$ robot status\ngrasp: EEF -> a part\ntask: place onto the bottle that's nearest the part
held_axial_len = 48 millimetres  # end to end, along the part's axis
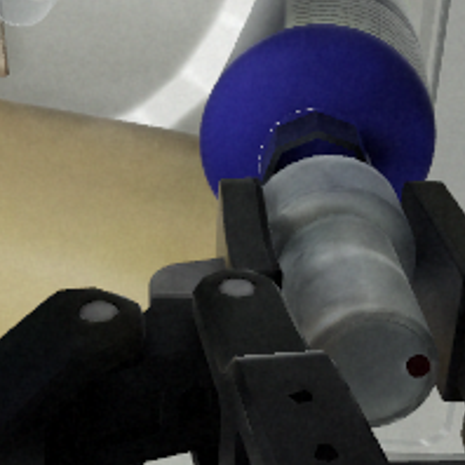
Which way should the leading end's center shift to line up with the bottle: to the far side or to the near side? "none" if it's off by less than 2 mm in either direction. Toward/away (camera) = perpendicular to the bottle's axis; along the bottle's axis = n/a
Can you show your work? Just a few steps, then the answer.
Leading end at (323, 227), bottle at (317, 185)
Gap along the axis ≈ 19.4 mm
Pushed straight on, it lands at (319, 185)
Its miss has a component of 0.3 px to the far side
Scale that way ≈ 4.64 px/mm
Offset = 0.3 / 4.64 = 0.1 mm
Answer: none
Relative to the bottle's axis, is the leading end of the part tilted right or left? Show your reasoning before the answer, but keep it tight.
Leading end at (323, 227)
30 mm back along its center line: (357, 308)
If it were straight, that would be at (332, 312)
The difference has a component of 25.0 px right
At about 6.68 px/mm, that's 25.0 / 6.68 = 3.7 mm
Its rear end leans asin(3.7 / 30) = 7° that way, so its leading end points left
Answer: Left
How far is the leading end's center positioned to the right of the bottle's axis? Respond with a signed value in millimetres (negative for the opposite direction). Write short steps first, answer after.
Leading end at (323, 227), bottle at (317, 185)
Gap along the axis ≈ 19.4 mm
Pushed straight on, it lands at (319, 185)
Its miss has a component of 1.7 px right
Scale that way ≈ 5.1 px/mm
Offset = 1.7 / 5.1 = 0.3 mm
Answer: +0.3
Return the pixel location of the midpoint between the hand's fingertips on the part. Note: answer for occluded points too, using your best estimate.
(323, 228)
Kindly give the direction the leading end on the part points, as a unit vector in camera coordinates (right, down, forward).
[-0.04, -0.39, 0.92]
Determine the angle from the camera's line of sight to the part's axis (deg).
26
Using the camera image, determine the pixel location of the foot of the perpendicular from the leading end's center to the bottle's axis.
(321, 227)
